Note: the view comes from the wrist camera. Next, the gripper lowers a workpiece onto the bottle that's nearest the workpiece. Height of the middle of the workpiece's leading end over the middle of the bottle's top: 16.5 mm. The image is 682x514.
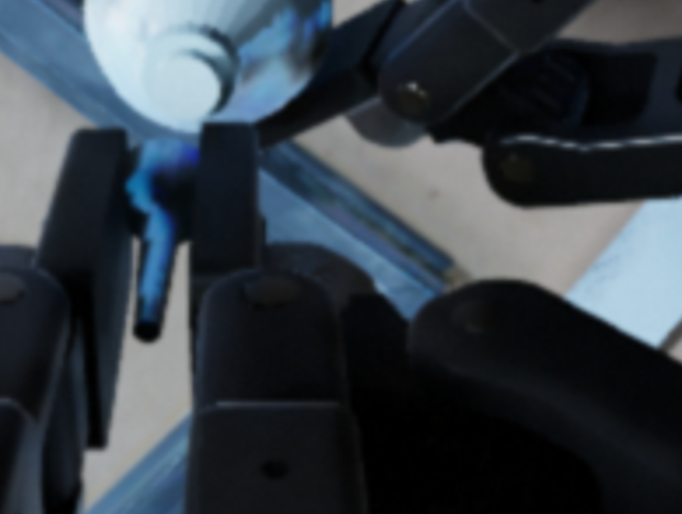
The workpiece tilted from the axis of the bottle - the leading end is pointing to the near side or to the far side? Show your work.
Leading end at (165, 184)
30 mm back along its center line: (144, 320)
If it were straight, that would be at (140, 301)
The difference has a component of 18.8 px to the far side
At about 8.2 px/mm, that's 18.8 / 8.2 = 2.3 mm
Its rear end leans asin(2.3 / 30) = 4° that way, so its leading end points to the near side
Final answer: Near side
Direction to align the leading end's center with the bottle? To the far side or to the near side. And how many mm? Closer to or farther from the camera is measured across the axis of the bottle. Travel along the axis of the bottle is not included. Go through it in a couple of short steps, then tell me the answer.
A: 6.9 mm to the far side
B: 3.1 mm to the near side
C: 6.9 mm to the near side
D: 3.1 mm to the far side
Leading end at (165, 184), bottle at (185, 88)
Gap along the axis ≈ 16.5 mm
Pushed straight on, it lands at (176, 135)
Its miss has a component of 47.6 px to the far side
Scale that way ≈ 6.89 px/mm
Offset = 47.6 / 6.89 = 6.9 mm
Final answer: C
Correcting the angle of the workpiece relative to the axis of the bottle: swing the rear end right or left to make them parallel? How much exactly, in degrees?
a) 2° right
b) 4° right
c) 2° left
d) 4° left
c
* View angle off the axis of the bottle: 20°
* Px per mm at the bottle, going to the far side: 7.0
